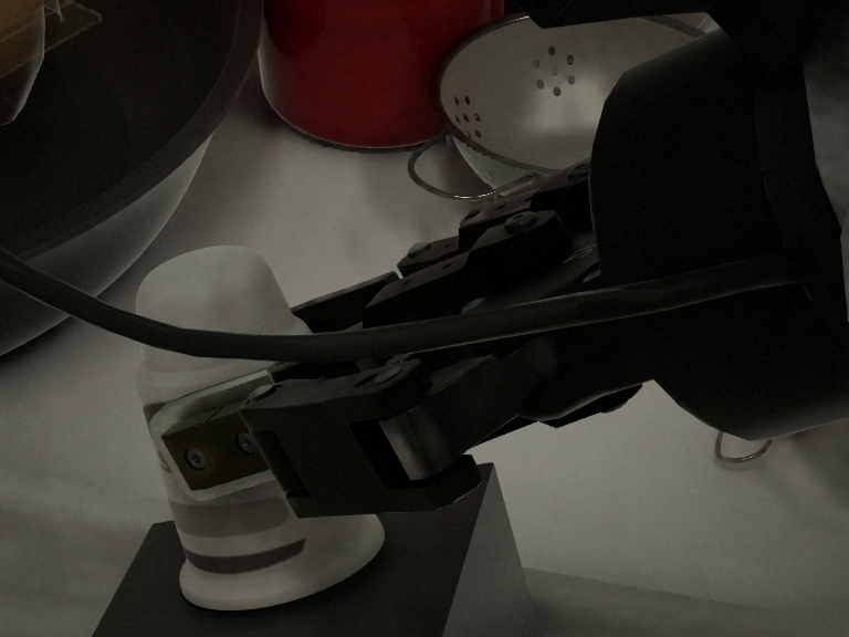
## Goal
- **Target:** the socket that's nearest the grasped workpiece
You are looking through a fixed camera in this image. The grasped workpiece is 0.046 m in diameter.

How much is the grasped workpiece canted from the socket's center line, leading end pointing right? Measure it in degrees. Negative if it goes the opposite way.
0
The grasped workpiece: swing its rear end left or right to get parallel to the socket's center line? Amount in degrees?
0°
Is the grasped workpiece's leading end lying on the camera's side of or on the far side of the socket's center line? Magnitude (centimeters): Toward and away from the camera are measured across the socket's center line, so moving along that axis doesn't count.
camera's side, 0.57 cm
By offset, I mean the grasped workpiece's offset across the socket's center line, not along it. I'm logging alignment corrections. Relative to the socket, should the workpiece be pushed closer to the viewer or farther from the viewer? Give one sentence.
It should be pushed farther from the viewer.
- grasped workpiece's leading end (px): (282, 560)
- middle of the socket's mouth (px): (281, 561)
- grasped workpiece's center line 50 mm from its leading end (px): (221, 352)
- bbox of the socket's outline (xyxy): [179, 513, 382, 612]
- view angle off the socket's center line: 67°
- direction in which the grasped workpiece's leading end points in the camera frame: [0.24, 0.91, 0.32]
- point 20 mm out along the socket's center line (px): (256, 480)
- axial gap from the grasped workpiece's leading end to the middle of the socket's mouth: 0.26 cm
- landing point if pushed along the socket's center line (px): (286, 570)
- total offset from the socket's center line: 0.57 cm
